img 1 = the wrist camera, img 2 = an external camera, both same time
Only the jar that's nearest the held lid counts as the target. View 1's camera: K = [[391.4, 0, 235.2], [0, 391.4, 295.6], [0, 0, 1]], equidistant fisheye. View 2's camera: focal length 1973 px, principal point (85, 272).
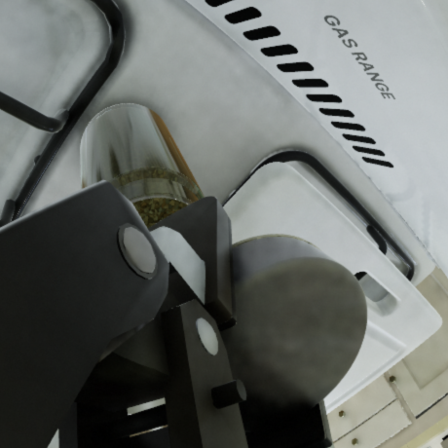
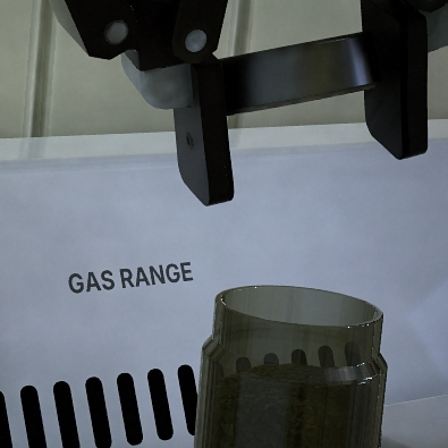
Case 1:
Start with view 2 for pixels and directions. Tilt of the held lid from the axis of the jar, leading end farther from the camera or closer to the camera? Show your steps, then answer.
If it were straight, the held lid would be seen about 82° from end-on
It's seen about 89° from end-on
Its tail end leans 89 - 82 = 7° farther from the camera, so its leading end points closer to the camera
So: closer

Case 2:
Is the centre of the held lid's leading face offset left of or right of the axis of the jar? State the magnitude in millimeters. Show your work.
Leading end at (290, 102), jar at (299, 305)
Gap along the axis ≈ 45.9 mm
Pushed straight on, it lands at (272, 285)
Its miss has a component of 28.8 px left
Scale that way ≈ 4.11 px/mm
Offset = 28.8 / 4.11 = 7.0 mm
So: left, 7.0 mm

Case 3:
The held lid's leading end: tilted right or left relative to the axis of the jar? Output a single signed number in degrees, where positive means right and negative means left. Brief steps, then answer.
Leading end at (290, 102)
10 mm back along its center line: (282, 62)
If it were straight, that would be at (294, 61)
The difference has a component of 11.2 px left
At about 4.13 px/mm, that's 11.2 / 4.13 = 2.7 mm
Its tail end leans asin(2.7 / 10) = 16° that way, so its leading end points right
So: 16

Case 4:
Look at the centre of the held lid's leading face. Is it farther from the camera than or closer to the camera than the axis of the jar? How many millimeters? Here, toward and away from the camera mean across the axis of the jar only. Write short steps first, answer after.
View 2: leading end at (290, 102), jar at (299, 305)
View 1: leading end at (258, 325), jar at (153, 247)
Let g be the gap along the axis, d the offset away from view 2's camera, and s the offset to the right in view 2
s ≈ -7.0 mm
In view 2 it looks 48.9 mm out along the axis: 0.97 g + 0.23 d = 48.9
In view 1 it looks 18.3 mm across the axis (right is positive): 1.0 d - 0.02 s = 18.3
Solving: g = 46.1 mm, d = 18.2 mm
So: farther, 18.2 mm

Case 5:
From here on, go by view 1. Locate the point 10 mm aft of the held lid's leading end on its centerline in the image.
(278, 348)

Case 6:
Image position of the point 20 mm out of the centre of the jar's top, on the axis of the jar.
(165, 290)

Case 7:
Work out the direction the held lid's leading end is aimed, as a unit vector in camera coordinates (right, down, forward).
[-0.40, -0.46, 0.79]

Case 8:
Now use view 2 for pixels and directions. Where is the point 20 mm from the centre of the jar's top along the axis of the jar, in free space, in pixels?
(307, 223)

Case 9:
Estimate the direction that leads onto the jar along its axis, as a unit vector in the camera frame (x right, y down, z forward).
[-0.07, 0.97, 0.23]

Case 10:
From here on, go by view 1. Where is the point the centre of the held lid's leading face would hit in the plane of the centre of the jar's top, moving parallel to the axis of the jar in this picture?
(204, 215)

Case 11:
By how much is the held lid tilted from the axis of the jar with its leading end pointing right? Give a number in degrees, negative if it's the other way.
-8

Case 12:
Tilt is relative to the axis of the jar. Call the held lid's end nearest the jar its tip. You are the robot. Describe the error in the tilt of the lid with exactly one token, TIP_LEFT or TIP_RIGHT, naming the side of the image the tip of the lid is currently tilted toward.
TIP_LEFT
